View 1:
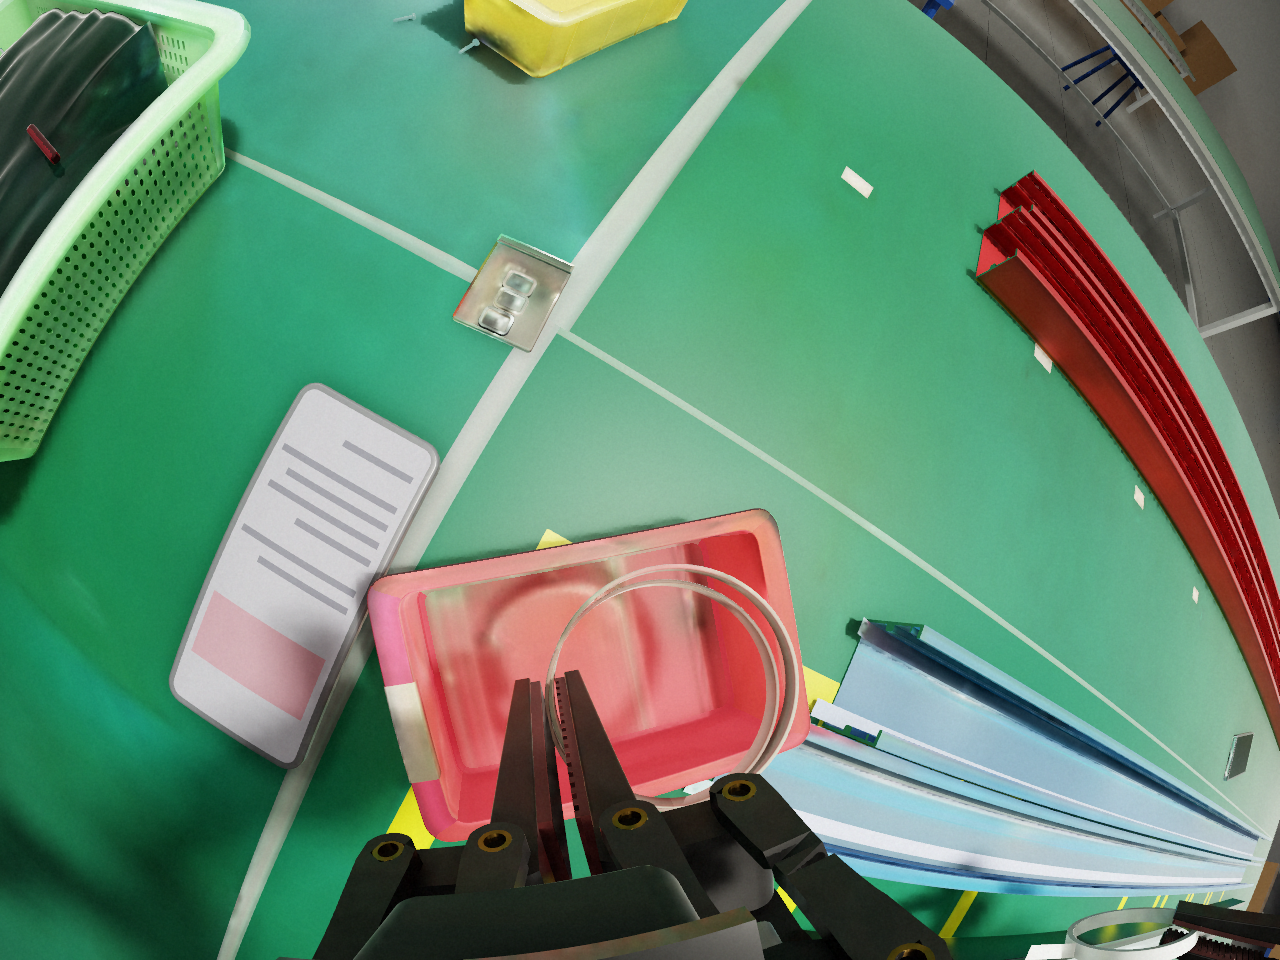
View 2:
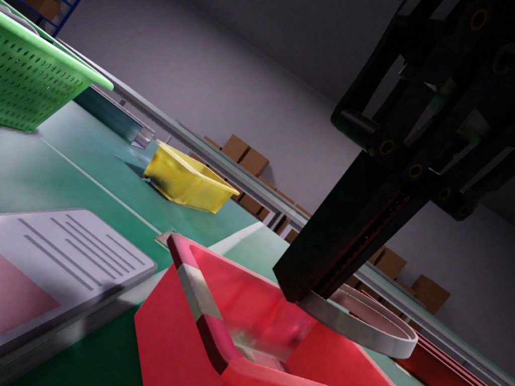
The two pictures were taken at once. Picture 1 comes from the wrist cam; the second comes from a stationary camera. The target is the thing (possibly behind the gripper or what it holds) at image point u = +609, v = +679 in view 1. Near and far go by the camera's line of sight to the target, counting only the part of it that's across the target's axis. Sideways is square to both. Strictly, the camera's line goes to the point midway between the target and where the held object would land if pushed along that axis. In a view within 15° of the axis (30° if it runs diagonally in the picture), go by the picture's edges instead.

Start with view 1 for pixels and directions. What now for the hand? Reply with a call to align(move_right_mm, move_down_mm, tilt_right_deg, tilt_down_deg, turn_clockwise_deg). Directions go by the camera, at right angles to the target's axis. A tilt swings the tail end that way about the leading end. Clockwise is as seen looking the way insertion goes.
align(-14.7, -1.8, 9, 6, 0)
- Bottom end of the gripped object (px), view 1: (664, 691)
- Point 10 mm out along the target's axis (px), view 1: (615, 685)
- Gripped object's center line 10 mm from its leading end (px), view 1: (669, 695)
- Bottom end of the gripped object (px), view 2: (336, 316)
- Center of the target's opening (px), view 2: (299, 325)
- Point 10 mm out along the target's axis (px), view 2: (310, 311)
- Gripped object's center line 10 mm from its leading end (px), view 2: (344, 300)
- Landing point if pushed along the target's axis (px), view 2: (319, 338)
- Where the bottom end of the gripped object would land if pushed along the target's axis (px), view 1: (650, 682)
